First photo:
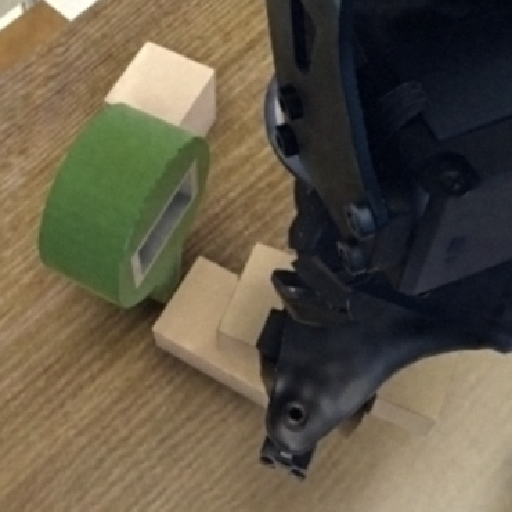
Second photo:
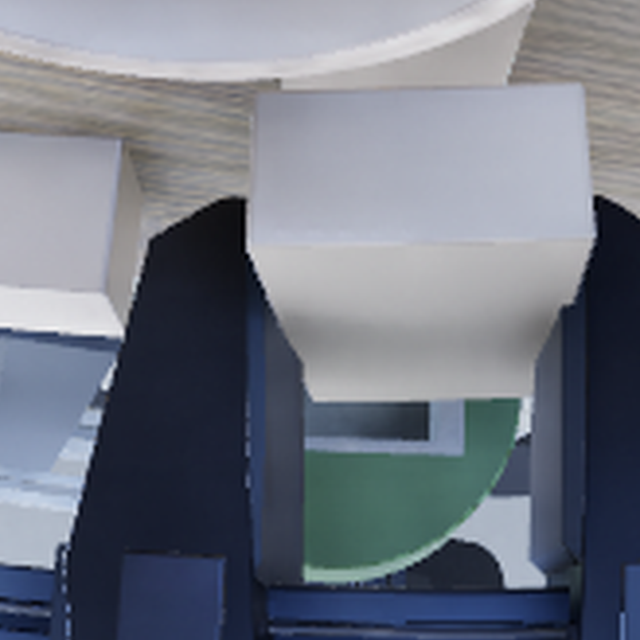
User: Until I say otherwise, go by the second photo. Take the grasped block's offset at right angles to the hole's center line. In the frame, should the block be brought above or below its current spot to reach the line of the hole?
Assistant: Above
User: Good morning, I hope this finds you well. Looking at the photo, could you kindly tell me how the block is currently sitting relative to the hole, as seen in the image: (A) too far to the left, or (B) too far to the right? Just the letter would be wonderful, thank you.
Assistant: B
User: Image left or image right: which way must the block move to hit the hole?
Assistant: Image left
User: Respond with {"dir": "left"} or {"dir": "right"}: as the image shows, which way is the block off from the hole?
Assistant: {"dir": "right"}
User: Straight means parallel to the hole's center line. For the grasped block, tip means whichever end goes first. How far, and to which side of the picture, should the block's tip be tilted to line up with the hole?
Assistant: 5.2° to the left
